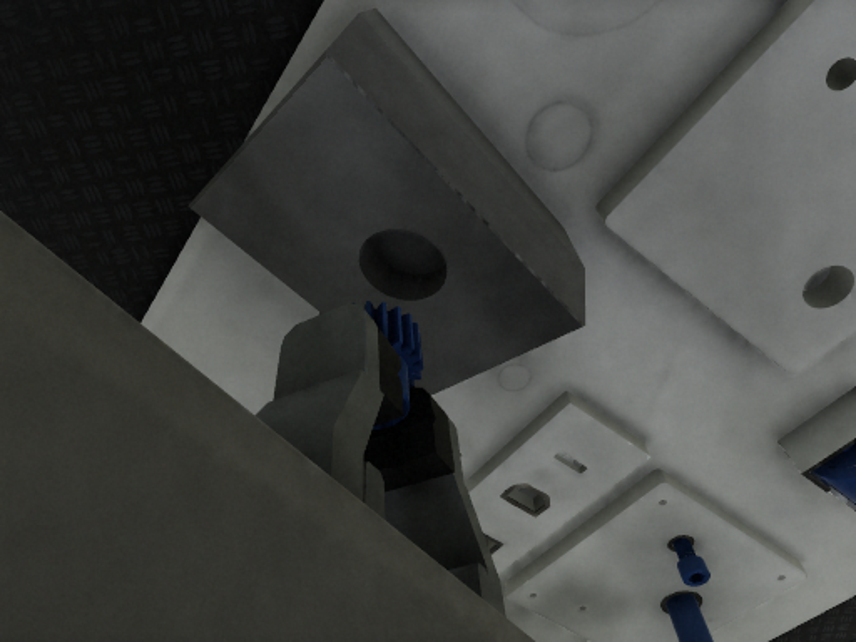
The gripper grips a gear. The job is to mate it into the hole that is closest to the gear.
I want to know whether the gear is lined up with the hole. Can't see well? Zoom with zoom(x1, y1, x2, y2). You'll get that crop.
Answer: zoom(210, 110, 510, 410)
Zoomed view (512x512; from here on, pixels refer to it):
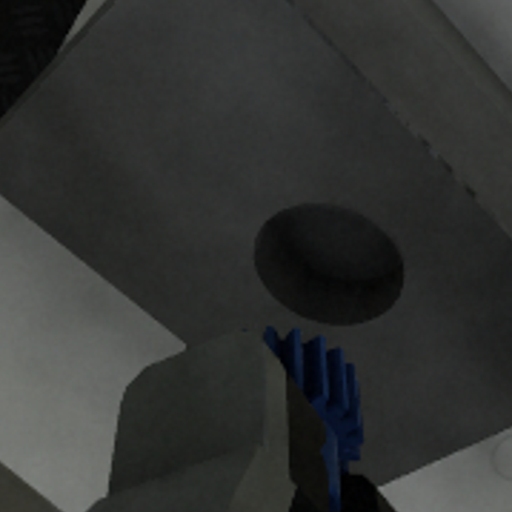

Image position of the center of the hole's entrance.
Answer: (328, 267)

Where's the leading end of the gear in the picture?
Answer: (274, 386)

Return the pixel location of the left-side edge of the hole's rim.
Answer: (254, 240)

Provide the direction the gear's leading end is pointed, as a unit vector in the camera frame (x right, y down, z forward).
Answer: [-0.08, -0.72, 0.69]

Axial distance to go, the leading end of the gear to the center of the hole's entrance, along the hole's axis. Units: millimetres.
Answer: 32.7 mm

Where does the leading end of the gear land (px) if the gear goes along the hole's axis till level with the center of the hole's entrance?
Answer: (328, 237)

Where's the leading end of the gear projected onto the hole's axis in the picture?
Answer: (275, 416)

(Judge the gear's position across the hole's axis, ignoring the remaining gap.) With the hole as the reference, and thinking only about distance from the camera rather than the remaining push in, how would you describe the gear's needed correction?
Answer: Further from the camera

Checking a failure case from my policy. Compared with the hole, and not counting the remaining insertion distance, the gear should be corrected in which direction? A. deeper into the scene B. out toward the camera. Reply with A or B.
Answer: A

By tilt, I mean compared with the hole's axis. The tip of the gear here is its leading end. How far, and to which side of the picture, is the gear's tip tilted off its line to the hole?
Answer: 15° to the left

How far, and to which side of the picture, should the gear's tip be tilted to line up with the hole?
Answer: 15° to the right
